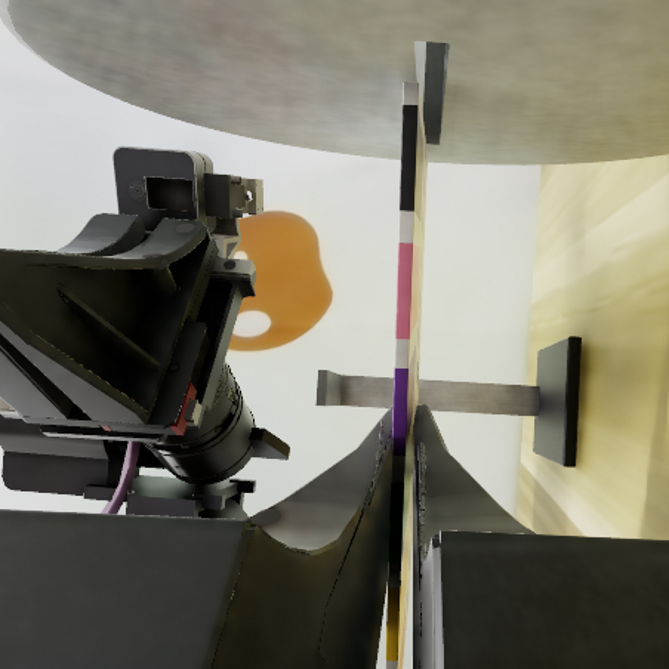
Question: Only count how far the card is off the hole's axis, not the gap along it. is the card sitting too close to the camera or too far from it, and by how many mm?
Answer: too far from the camera, 17.2 mm
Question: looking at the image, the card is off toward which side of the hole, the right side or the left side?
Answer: the left side
